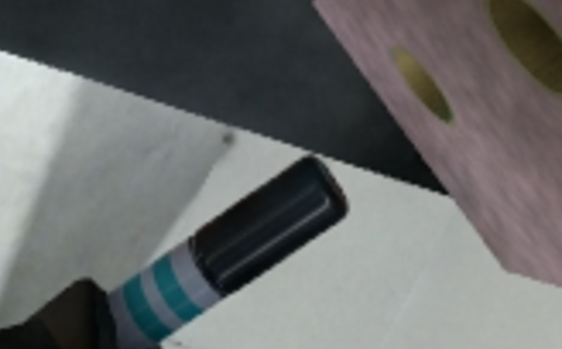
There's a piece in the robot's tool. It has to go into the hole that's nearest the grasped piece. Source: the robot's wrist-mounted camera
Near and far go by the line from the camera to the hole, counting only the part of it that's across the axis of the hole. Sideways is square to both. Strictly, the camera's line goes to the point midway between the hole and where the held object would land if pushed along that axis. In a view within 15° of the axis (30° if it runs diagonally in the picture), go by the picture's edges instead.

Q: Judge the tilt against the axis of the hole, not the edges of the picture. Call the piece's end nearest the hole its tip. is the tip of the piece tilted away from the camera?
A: no
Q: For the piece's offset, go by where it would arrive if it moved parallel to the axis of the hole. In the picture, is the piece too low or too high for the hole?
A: It's too low in the picture.
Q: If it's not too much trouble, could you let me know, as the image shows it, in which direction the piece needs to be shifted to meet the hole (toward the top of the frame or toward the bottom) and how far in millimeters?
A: Toward the top of the frame, 4 mm
